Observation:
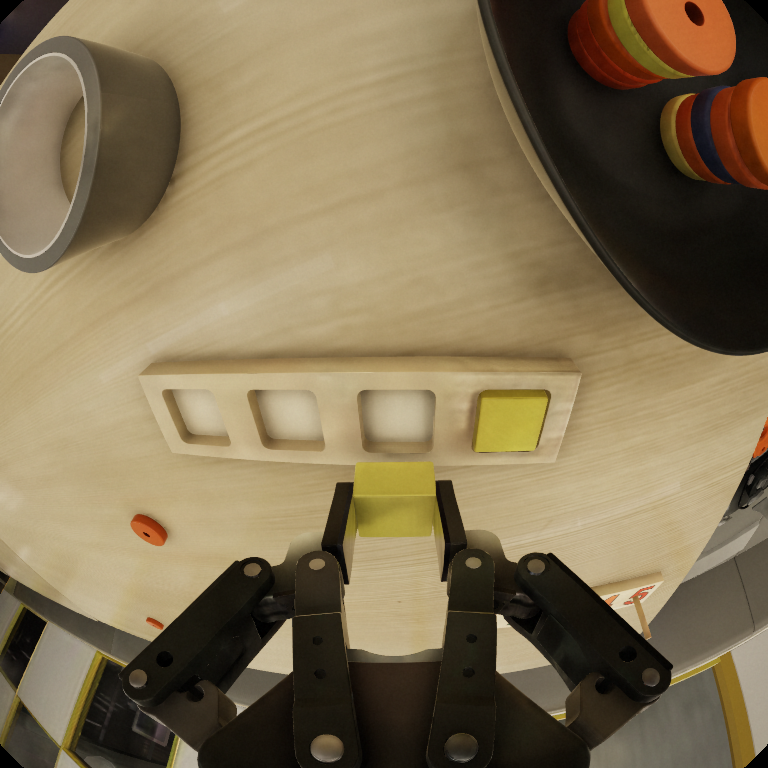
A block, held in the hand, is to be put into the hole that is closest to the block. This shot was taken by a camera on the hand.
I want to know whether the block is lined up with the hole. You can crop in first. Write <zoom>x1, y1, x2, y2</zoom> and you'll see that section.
<zoom>280, 300, 510, 530</zoom>
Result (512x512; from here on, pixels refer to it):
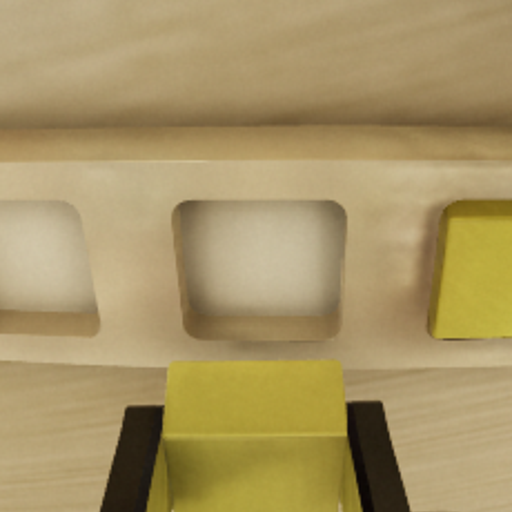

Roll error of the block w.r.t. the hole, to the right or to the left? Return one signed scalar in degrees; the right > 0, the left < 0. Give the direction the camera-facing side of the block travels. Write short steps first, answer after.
Across its leading end, its midline runs from [174, 411] to [336, 409]
Matched to the hole, that would run from [174, 412] to [336, 408]
So it's rolled about 1° to the right
Answer: 1

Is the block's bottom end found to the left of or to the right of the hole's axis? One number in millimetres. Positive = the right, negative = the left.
0.8

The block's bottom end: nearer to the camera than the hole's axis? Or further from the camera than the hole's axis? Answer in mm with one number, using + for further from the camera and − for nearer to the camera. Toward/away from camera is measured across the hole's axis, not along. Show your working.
Leading end at [255, 411], hole at [260, 275]
Gap along the axis ≈ 23.2 mm
Pushed straight in, it lands at [260, 329]
Its miss has a component of 53.1 px further from the camera
Scale that way ≈ 3.67 px/mm
Offset = 53.1 / 3.67 = 14.5 mm
Answer: 14.5

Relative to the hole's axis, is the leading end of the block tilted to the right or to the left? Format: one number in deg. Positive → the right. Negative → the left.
-3

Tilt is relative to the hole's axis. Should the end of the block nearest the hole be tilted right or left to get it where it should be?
right
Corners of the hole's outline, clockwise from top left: [168, 200], [347, 199], [341, 342], [184, 340]
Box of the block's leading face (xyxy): [168, 356, 341, 456]
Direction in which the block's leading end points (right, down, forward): [0.01, -0.59, 0.81]
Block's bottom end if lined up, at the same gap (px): [254, 357]
